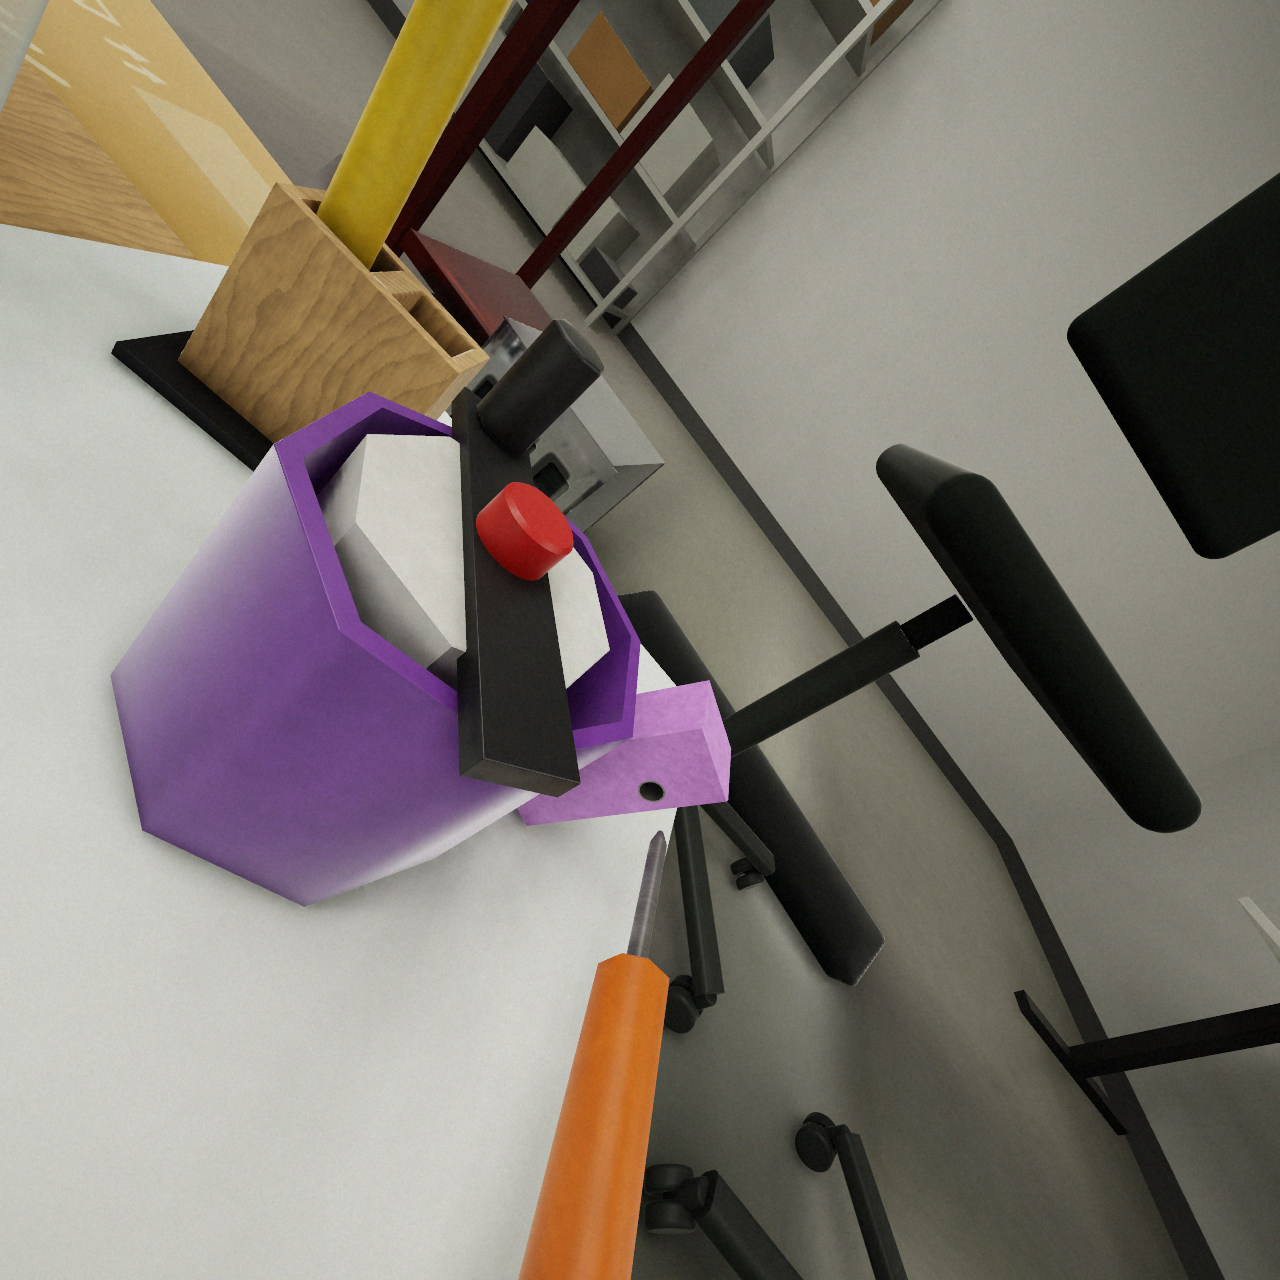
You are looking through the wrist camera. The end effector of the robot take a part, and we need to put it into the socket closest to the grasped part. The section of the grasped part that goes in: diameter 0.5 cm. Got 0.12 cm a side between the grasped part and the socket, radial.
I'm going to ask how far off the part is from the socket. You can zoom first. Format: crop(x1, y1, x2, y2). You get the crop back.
crop(590, 750, 770, 930)
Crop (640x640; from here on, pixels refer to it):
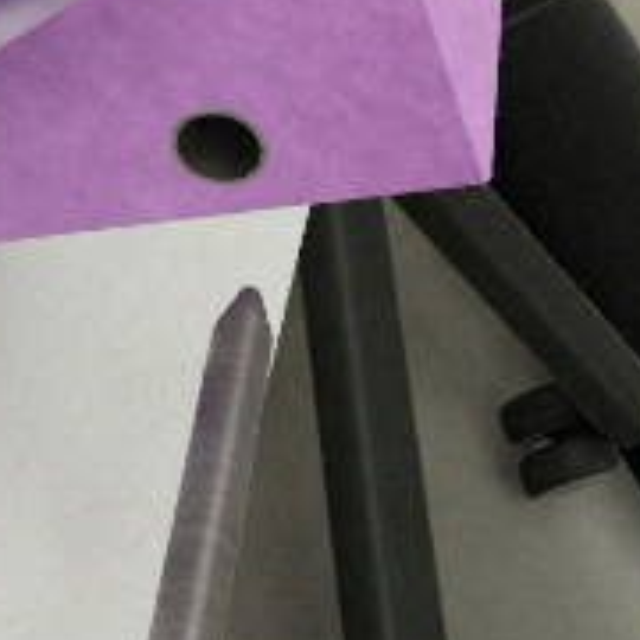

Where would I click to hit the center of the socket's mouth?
(218, 147)

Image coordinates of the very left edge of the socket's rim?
(176, 137)

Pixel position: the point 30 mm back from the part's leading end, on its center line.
(192, 601)

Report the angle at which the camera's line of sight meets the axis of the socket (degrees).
43°

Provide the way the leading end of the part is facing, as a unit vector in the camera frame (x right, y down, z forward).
[0.17, -0.42, 0.89]

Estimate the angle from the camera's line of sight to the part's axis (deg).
44°

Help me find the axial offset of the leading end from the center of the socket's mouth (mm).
10.6 mm

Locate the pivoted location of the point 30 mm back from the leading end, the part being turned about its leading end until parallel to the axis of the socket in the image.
(189, 613)

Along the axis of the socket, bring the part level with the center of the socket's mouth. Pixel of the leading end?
(268, 200)

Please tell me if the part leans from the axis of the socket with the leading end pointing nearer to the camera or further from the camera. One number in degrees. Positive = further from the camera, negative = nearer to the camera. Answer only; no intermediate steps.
3

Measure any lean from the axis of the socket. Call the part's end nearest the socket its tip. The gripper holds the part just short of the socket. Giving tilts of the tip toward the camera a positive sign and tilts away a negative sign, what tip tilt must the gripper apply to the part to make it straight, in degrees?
+3°

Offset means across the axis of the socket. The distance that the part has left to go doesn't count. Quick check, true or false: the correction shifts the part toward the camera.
True

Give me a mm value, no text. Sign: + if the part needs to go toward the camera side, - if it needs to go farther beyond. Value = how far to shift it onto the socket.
4.6
